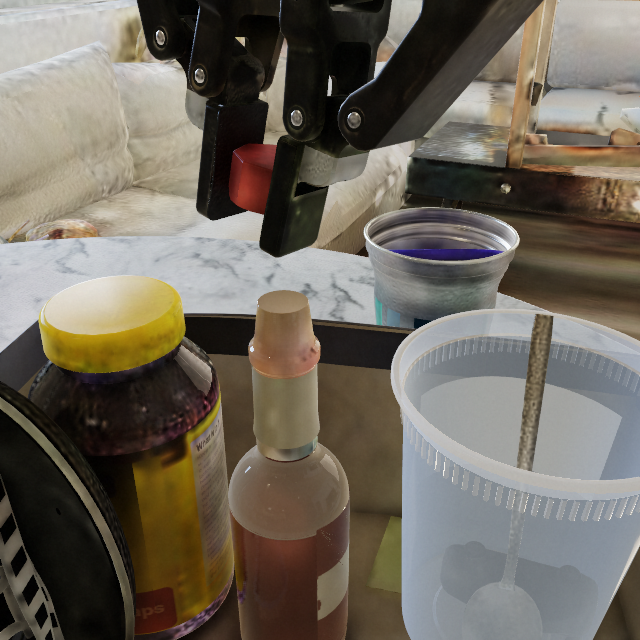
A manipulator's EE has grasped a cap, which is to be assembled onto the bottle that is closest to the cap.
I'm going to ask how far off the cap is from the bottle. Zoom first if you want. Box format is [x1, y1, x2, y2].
[150, 100, 370, 320]
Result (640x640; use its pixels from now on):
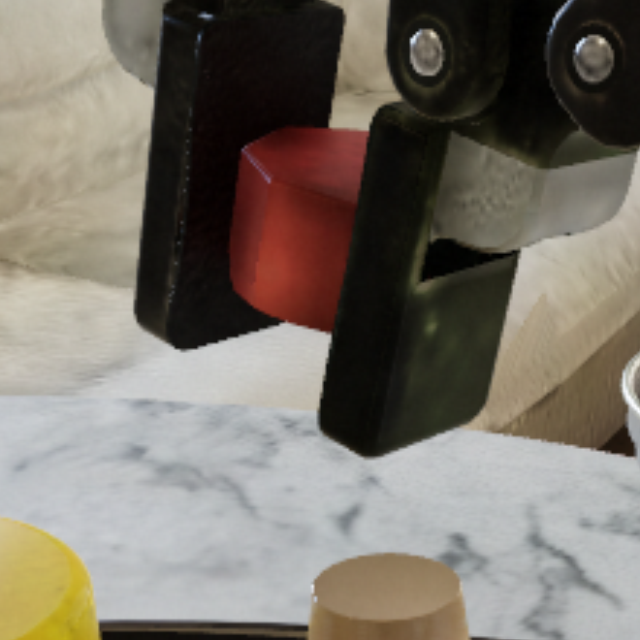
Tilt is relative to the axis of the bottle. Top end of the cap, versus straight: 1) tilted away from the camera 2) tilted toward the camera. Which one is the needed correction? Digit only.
1
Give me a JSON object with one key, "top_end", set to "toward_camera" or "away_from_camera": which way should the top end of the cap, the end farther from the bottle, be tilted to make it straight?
{"top_end": "away_from_camera"}
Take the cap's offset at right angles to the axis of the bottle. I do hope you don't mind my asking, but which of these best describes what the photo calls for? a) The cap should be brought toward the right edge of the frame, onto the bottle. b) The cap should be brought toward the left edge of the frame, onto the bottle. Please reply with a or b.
a
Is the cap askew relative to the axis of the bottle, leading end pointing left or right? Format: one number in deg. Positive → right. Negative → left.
-11
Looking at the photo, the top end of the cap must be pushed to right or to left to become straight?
left
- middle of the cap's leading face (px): (339, 290)
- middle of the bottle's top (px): (386, 585)
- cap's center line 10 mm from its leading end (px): (353, 205)
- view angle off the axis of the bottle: 63 deg
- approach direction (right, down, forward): [0.00, 0.88, 0.48]
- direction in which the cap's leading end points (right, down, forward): [-0.19, 0.83, 0.52]
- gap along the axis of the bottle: 3.71 cm
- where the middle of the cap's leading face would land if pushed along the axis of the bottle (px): (351, 586)
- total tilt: 11 deg
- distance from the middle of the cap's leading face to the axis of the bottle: 0.43 cm
